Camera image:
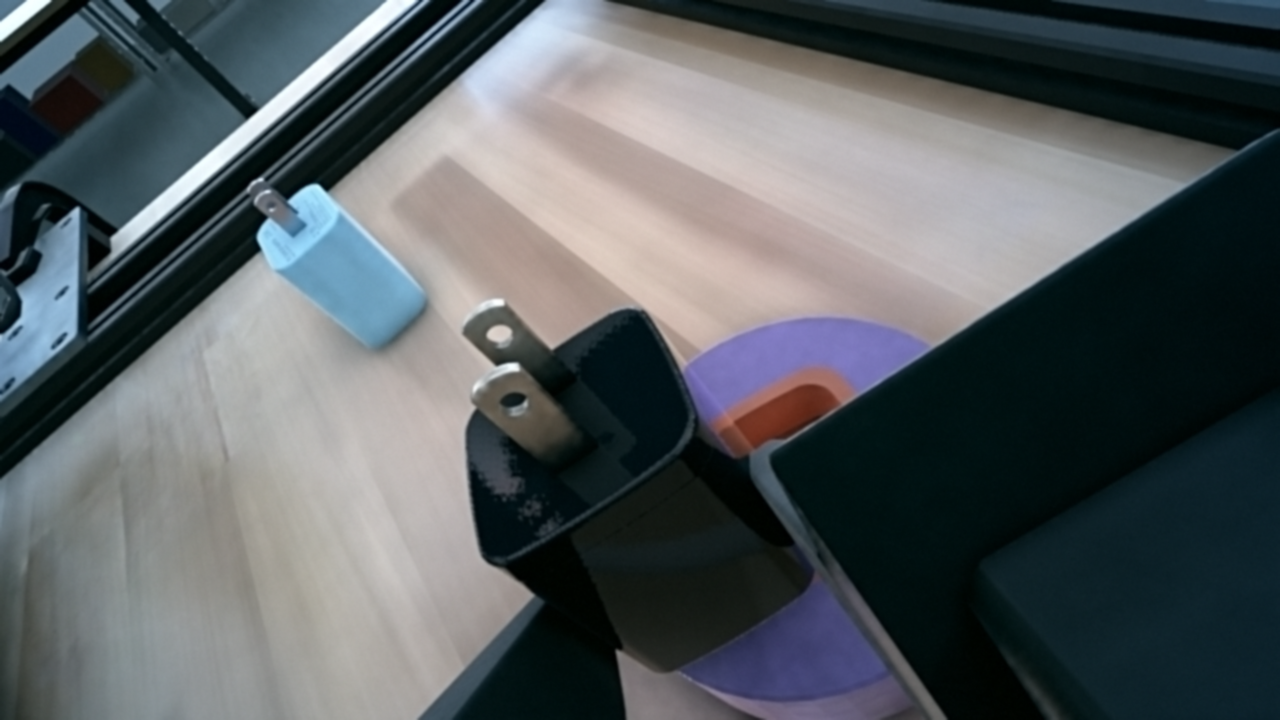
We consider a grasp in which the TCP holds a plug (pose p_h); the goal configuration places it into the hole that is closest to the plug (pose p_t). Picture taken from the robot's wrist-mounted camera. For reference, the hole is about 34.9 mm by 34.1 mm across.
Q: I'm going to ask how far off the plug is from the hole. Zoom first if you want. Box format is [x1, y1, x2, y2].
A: [420, 20, 1120, 720]
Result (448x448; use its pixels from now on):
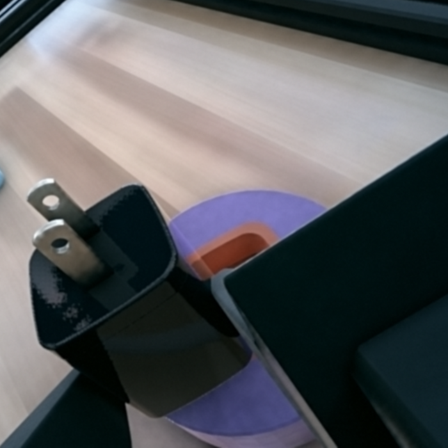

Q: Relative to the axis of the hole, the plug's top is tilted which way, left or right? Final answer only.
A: left

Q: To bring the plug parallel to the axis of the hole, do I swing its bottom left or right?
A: left

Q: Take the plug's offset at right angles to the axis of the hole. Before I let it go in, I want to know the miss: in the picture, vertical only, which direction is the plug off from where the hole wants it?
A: Down

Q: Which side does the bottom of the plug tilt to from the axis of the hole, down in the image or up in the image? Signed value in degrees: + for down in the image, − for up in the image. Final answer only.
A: 4

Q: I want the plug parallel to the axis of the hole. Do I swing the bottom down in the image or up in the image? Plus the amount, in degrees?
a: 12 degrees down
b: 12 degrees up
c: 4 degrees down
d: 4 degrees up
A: d
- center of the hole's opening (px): (230, 294)
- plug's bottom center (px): (181, 342)
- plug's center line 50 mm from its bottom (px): (55, 221)
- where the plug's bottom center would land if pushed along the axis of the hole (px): (206, 366)
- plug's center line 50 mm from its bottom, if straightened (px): (68, 232)
